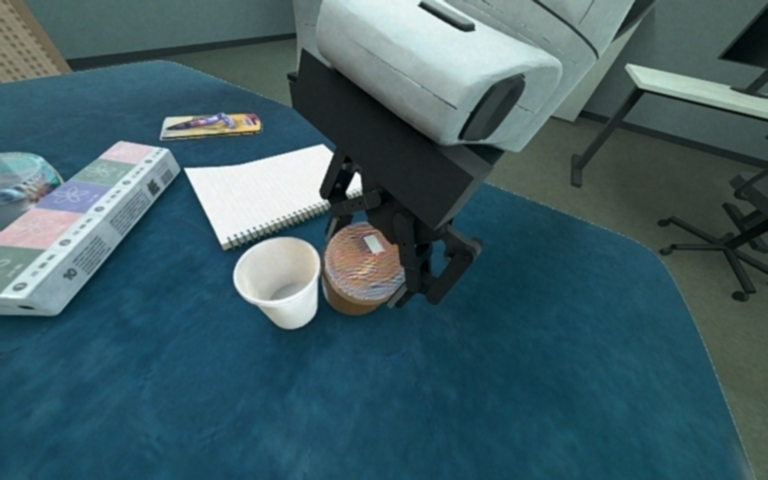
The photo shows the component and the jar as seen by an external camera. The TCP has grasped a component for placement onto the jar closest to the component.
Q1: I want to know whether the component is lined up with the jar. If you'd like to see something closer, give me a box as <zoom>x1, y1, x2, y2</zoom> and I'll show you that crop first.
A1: <zoom>280, 180, 460, 360</zoom>
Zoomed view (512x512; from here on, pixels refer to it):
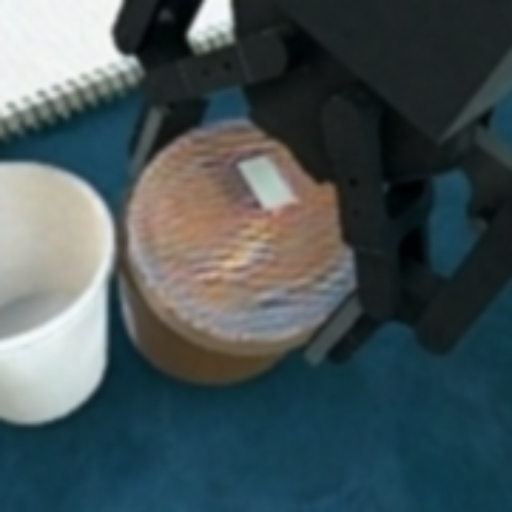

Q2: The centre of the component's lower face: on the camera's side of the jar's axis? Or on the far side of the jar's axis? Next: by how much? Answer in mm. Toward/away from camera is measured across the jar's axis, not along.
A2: Camera's side, 16.0 mm

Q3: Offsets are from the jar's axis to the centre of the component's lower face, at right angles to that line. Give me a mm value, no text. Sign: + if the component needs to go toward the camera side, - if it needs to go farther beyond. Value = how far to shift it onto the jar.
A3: -16.0

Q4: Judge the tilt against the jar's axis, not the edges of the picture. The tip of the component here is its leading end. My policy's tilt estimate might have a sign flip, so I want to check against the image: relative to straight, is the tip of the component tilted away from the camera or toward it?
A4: The tip is tilted away from the camera.

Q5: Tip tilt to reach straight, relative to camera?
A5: 12° toward the camera.

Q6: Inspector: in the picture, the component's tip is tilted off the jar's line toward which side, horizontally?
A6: Left

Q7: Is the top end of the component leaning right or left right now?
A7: Right

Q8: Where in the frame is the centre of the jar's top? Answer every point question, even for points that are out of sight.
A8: (219, 218)

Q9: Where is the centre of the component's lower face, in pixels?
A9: (248, 238)

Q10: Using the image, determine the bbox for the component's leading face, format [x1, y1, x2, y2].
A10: [128, 138, 363, 355]

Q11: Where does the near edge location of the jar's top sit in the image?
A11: (211, 306)

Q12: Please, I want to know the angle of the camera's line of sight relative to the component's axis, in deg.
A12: 25 degrees

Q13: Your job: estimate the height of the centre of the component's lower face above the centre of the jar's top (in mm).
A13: 10.1 mm

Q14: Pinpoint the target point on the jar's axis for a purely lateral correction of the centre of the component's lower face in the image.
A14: (220, 201)

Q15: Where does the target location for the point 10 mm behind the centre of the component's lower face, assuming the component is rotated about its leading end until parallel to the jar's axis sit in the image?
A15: (250, 221)

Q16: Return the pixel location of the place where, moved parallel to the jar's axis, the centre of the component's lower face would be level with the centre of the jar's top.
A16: (247, 254)
